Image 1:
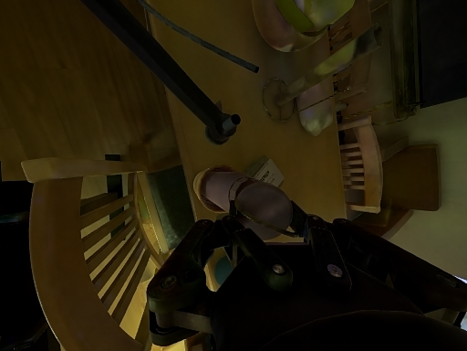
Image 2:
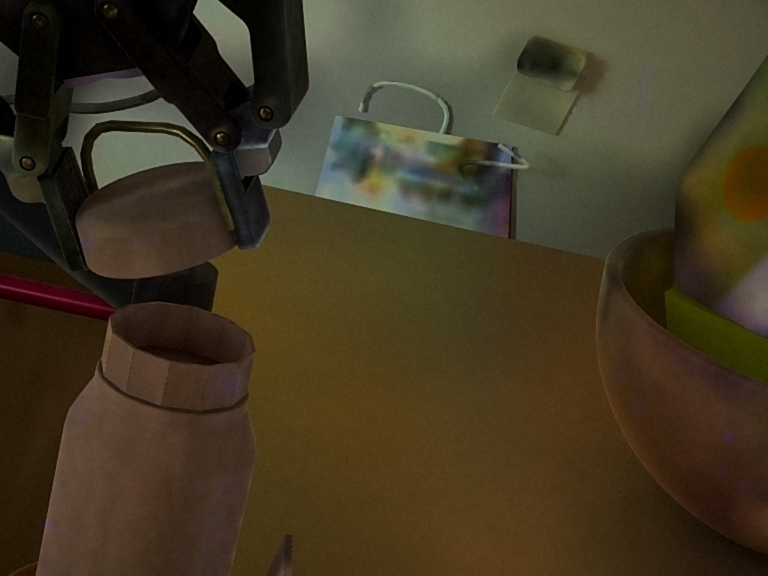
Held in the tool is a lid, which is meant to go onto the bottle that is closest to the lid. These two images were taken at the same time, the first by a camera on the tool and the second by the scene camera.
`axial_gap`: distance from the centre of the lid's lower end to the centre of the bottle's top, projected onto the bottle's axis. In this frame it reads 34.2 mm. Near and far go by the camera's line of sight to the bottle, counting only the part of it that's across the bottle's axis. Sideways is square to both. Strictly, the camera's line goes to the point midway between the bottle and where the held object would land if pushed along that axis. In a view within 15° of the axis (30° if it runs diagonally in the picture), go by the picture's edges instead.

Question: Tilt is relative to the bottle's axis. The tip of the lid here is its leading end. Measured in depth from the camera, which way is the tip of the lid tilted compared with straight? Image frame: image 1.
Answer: Away from the camera

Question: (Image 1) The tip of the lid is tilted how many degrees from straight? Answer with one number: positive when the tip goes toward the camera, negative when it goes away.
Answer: -20°

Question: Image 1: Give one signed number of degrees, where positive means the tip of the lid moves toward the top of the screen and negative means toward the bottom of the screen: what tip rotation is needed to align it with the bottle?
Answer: -14

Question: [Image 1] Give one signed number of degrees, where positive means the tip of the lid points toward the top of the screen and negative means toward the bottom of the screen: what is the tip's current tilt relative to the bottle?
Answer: 14

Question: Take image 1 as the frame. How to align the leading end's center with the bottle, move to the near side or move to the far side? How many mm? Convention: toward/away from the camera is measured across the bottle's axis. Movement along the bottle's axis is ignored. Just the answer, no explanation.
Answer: 7.0 mm to the far side

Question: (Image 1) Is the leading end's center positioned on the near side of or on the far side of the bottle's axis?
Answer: Near side

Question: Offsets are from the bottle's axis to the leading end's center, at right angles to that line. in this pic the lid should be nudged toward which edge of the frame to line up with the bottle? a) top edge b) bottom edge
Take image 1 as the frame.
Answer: a
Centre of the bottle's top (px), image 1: (251, 197)
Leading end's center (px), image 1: (260, 207)
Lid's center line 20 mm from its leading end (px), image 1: (264, 214)
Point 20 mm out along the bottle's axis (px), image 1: (260, 199)
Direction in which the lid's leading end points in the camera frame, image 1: [-0.02, -0.14, 0.99]
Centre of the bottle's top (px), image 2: (182, 333)
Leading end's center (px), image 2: (169, 243)
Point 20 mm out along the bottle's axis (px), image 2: (193, 282)
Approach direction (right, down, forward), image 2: [-0.22, 0.91, 0.37]
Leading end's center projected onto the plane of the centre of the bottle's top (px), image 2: (152, 331)
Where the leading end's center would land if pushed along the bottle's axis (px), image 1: (245, 201)

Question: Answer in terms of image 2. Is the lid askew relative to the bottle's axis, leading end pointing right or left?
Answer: Right
